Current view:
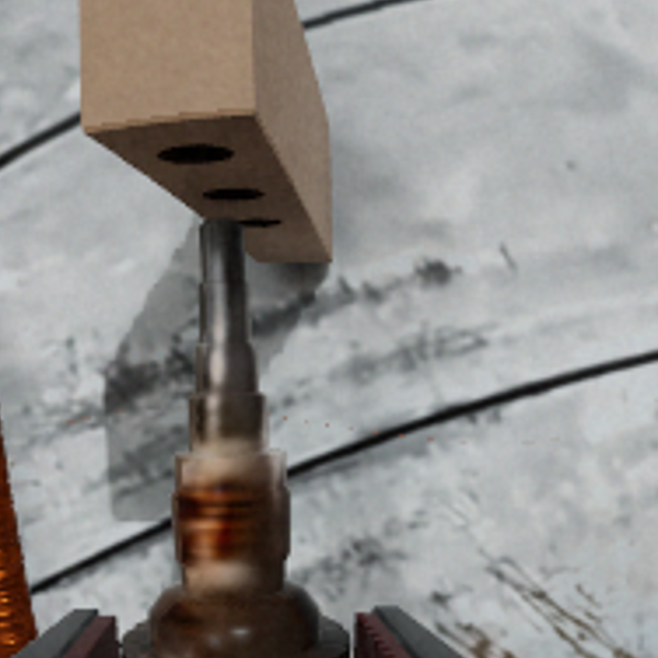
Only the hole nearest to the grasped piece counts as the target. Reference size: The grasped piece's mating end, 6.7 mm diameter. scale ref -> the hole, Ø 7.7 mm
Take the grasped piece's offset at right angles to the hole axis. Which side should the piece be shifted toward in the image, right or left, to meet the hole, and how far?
Right, 2 mm
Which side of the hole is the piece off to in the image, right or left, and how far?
Left, 2 mm
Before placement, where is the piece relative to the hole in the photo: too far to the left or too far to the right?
It's too far to the left.
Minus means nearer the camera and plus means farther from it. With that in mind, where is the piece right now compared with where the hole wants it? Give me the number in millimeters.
+4 mm
